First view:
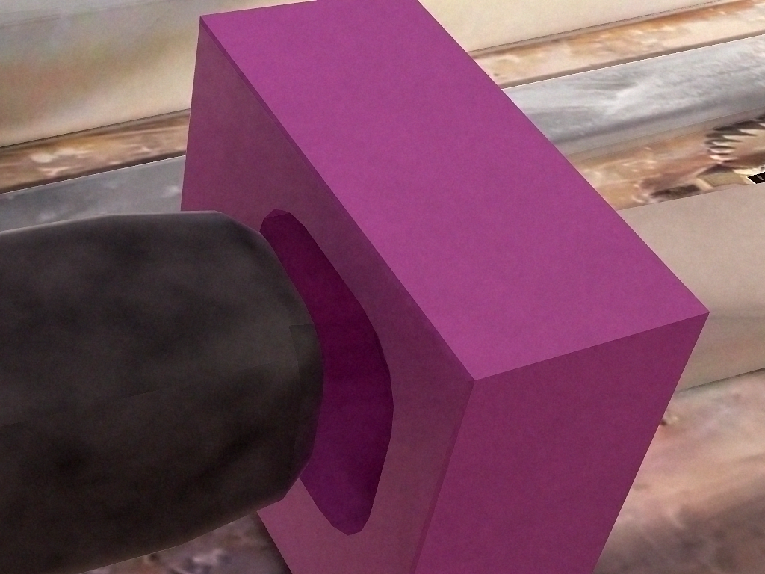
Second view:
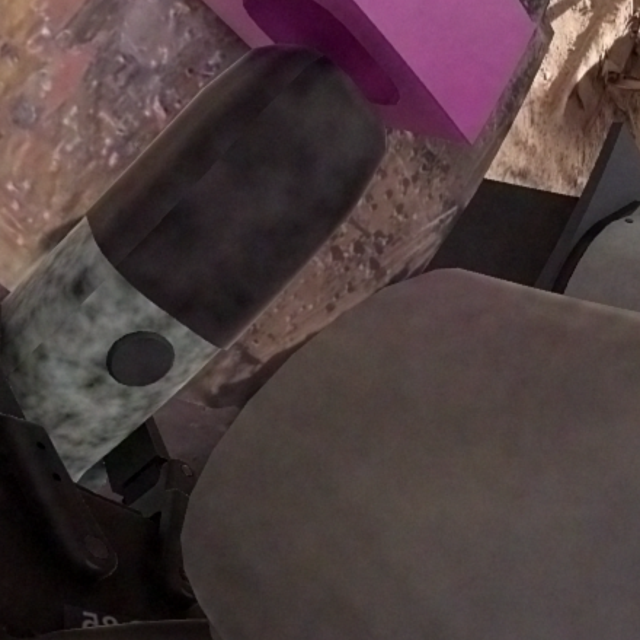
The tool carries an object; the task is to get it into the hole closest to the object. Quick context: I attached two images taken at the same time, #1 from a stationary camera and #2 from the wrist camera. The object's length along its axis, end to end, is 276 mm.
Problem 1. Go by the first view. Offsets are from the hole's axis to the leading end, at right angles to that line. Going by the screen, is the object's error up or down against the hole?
The error is up on the screen.
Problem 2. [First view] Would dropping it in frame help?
Yes
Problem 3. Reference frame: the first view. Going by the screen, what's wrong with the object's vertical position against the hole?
It's high
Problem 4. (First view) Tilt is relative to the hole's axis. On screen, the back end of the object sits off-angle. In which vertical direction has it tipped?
Up
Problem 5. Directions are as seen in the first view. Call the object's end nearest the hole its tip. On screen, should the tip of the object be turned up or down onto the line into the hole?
up
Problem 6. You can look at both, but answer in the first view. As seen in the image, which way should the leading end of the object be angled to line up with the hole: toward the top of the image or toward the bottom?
top
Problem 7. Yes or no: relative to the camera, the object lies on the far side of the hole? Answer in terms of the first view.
No
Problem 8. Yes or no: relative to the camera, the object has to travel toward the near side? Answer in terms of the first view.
No
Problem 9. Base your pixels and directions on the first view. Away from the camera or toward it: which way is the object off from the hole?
toward
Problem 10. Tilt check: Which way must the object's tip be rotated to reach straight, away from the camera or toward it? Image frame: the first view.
The tip must be rotated 3° away from the camera.
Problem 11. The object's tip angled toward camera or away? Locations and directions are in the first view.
toward
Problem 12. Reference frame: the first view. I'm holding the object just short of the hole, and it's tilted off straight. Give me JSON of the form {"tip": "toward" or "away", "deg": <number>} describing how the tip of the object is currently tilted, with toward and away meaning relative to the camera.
{"tip": "toward", "deg": 3}
